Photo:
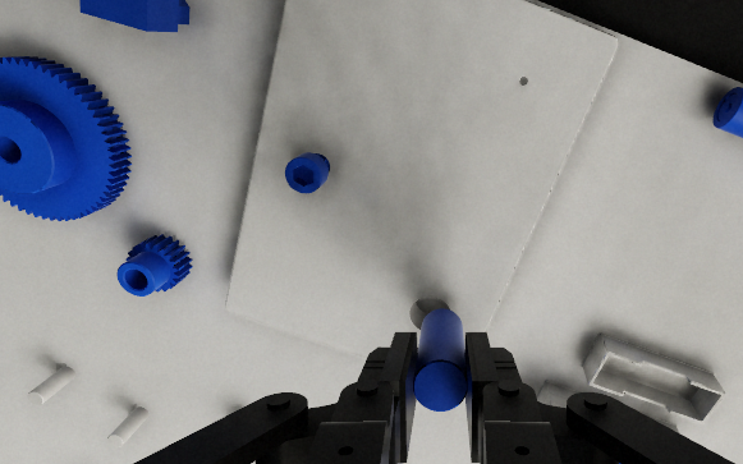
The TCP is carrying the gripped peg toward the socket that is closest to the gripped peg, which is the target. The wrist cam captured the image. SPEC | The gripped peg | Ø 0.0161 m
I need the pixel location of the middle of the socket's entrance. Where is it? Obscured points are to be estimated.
[430, 315]
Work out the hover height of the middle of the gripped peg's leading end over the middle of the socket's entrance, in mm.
8.5
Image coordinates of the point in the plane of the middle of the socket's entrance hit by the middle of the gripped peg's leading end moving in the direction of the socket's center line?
[443, 316]
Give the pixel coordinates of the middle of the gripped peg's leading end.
[442, 328]
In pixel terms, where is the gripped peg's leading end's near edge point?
[445, 308]
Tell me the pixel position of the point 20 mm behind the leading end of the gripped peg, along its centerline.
[441, 347]
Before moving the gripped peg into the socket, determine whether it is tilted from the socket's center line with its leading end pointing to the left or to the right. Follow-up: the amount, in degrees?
2° left
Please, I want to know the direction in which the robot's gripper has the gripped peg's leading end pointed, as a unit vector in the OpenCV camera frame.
[-0.01, -0.16, 0.99]
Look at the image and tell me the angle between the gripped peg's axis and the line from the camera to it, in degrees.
20
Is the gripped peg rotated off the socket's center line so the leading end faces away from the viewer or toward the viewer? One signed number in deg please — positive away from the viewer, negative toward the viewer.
14
